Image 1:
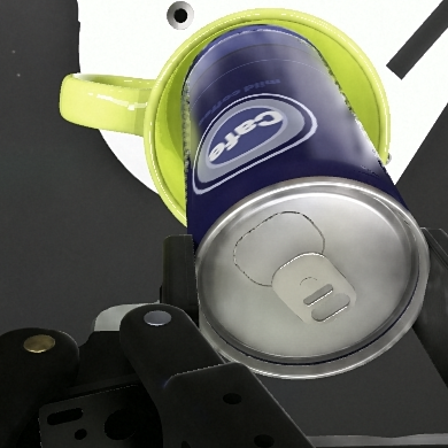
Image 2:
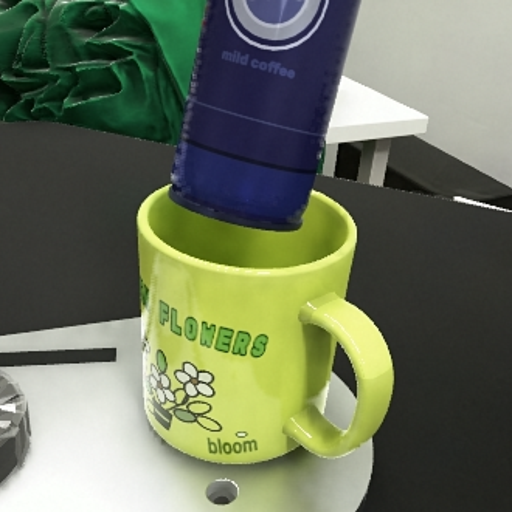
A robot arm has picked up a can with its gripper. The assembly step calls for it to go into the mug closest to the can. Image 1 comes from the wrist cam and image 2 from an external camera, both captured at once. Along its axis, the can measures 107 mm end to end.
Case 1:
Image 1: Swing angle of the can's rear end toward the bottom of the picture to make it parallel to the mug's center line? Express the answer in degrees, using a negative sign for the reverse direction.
-16.8
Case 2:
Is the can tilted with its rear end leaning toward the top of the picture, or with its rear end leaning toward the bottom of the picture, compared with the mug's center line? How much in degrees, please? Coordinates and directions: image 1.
Down, 16.8°
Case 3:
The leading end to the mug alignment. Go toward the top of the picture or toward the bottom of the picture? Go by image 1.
Down
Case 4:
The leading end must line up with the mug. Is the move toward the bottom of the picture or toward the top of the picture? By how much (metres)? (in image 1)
Down, 0.0135 m
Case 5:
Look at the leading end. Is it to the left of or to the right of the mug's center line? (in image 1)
Left
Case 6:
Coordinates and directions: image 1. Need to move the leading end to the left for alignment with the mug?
No
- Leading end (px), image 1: (256, 99)
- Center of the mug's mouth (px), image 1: (267, 136)
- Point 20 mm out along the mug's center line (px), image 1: (272, 145)
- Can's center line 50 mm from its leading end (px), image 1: (276, 167)
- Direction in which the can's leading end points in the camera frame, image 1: [-0.03, -0.53, 0.85]
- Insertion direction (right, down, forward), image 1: [0.02, -0.26, 0.97]
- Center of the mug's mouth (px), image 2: (250, 216)
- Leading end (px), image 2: (236, 210)
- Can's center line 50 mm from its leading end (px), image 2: (268, 73)
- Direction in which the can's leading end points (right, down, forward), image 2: [-0.26, 0.93, 0.26]
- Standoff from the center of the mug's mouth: 0.0086 m
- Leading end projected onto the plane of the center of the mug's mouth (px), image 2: (234, 230)
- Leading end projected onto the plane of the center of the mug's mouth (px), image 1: (255, 96)
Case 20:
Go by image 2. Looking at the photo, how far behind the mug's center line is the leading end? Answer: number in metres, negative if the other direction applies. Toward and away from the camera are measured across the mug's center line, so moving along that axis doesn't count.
-0.0131
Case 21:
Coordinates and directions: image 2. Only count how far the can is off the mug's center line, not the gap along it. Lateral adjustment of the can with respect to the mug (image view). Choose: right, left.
Right
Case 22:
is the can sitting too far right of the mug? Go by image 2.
no
